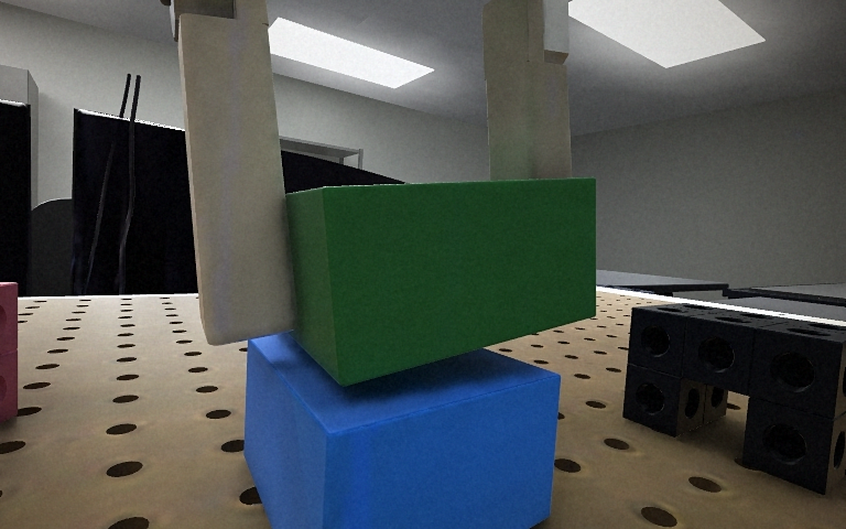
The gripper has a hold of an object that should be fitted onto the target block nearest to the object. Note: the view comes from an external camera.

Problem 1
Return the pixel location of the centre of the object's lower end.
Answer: (417, 315)
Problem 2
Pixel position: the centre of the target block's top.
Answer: (386, 355)
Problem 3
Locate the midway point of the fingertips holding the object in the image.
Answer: (415, 288)
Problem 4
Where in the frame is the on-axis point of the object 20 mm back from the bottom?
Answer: (413, 235)
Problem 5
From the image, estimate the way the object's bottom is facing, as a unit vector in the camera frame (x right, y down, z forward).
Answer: [0.06, 0.99, 0.14]
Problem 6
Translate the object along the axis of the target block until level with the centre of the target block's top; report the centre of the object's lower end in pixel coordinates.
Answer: (415, 348)
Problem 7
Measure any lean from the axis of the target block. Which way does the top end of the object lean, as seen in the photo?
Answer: Left
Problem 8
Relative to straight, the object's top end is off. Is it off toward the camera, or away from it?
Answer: toward
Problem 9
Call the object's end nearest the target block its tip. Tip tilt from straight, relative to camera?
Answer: 5° away from the camera.
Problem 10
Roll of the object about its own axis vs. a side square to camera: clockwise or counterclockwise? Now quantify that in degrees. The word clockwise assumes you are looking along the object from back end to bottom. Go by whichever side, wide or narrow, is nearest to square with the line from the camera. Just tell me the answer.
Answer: 28° counterclockwise
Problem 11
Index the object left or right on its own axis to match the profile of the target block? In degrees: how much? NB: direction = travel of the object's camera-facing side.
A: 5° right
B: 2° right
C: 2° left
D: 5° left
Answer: A
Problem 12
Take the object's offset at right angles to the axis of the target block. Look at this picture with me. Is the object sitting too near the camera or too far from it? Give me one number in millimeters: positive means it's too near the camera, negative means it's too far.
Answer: -7.4 mm
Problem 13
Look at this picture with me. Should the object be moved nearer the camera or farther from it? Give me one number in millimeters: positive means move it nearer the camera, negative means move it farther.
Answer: +7.4 mm
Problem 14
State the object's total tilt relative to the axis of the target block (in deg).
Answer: 8
